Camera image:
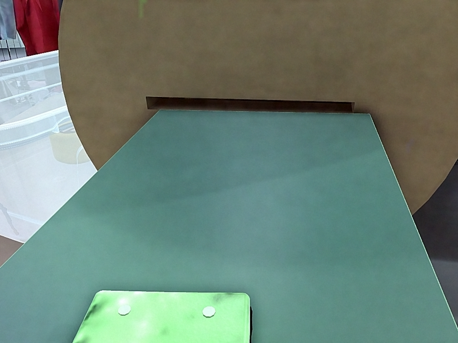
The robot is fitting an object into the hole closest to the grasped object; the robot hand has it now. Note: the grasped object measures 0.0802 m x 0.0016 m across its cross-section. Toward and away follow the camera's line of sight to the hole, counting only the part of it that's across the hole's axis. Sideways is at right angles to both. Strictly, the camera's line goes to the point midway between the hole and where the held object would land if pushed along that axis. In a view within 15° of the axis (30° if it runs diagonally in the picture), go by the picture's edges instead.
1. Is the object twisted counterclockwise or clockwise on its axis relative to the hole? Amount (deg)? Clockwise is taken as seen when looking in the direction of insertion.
0°
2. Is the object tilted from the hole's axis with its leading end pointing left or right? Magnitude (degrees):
Left, 4°
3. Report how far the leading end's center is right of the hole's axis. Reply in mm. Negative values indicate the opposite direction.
6.9
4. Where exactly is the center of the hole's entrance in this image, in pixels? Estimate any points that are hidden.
(243, 106)
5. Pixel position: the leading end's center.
(259, 113)
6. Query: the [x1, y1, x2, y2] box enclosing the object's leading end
[159, 109, 369, 117]
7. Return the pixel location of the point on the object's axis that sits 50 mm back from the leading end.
(238, 178)
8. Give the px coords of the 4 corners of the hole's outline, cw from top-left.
(145, 96), (354, 102), (353, 116), (147, 109)
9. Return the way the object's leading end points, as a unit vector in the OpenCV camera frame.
[0.18, -0.48, 0.86]
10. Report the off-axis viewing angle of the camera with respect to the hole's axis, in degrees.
22°
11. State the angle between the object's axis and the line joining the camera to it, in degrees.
21°
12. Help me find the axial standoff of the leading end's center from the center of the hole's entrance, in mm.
5.6 mm
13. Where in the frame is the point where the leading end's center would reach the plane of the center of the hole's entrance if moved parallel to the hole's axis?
(261, 108)
